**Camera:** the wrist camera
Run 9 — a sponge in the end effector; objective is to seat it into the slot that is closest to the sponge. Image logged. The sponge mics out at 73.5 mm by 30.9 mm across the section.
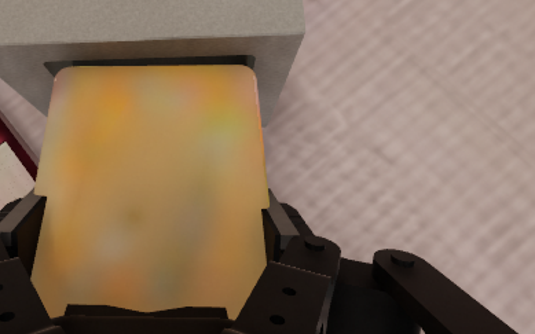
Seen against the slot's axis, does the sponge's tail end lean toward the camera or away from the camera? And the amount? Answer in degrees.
toward, 12°
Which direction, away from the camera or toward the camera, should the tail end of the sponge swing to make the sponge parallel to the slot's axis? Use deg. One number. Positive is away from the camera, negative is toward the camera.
12
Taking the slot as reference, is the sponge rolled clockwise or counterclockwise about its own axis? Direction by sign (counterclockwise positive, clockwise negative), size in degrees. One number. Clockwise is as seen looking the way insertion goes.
-3
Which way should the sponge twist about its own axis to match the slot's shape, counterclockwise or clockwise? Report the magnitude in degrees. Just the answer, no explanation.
counterclockwise, 3°
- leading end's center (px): [156, 86]
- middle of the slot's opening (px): [152, 77]
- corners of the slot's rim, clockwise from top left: [40, 61], [256, 54], [248, 90], [69, 95]
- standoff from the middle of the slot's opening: 3.6 mm
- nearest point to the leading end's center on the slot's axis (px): [151, 85]
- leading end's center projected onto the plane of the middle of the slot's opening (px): [157, 77]
